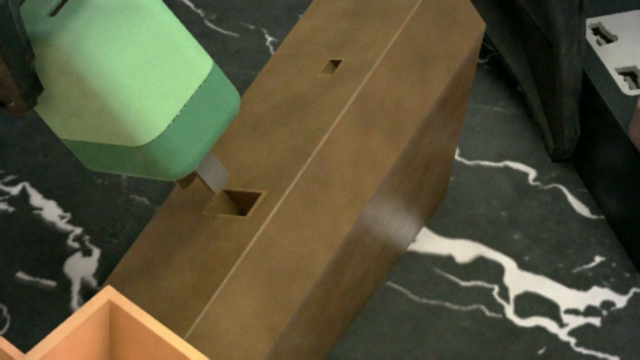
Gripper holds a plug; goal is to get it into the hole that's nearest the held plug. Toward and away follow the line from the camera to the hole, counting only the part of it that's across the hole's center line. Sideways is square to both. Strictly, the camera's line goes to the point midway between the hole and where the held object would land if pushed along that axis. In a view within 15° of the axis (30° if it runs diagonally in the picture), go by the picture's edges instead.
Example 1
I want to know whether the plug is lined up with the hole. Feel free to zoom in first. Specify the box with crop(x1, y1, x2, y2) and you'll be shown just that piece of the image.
crop(20, 20, 280, 280)
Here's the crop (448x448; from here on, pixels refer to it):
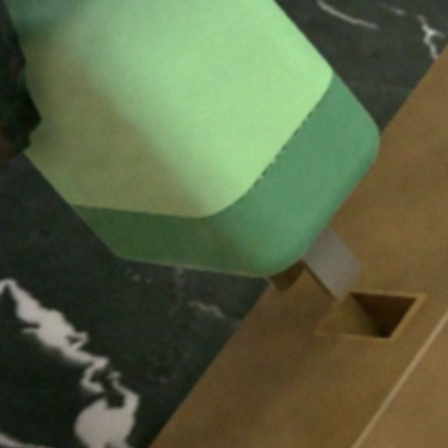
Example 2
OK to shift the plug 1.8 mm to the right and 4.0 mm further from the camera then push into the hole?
Not yet. That move goes the wrong way. Move the plug 1.8 mm to the right and 4.0 mm nearer to the camera. Then guide it straight in.
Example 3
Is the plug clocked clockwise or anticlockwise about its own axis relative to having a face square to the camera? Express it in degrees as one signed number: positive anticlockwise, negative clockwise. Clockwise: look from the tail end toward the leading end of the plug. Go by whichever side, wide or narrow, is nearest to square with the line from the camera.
24
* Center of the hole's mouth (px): (368, 314)
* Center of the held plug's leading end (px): (322, 283)
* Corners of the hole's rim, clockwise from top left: (349, 292), (417, 297), (388, 338), (321, 331)
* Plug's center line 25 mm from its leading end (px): (214, 157)
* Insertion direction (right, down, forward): [0.54, 0.66, 0.52]
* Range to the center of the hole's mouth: 34.1 cm
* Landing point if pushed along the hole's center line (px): (349, 312)
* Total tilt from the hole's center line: 1 deg
